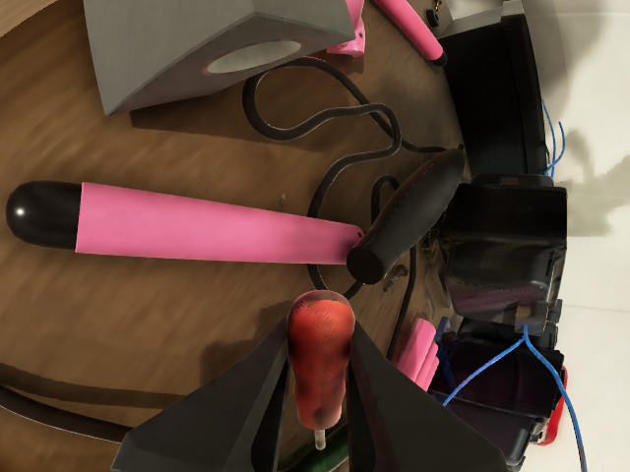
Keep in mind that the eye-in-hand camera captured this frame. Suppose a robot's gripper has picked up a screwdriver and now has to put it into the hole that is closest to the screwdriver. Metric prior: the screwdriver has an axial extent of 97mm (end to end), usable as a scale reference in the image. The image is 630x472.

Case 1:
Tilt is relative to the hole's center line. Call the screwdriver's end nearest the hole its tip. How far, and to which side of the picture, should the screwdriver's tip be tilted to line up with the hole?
13.1° to the left
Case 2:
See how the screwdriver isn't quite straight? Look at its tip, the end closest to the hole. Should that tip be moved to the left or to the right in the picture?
Left
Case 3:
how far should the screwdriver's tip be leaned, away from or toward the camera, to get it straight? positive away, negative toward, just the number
+4.5°
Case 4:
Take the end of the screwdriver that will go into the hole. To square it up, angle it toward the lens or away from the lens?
Away from the lens
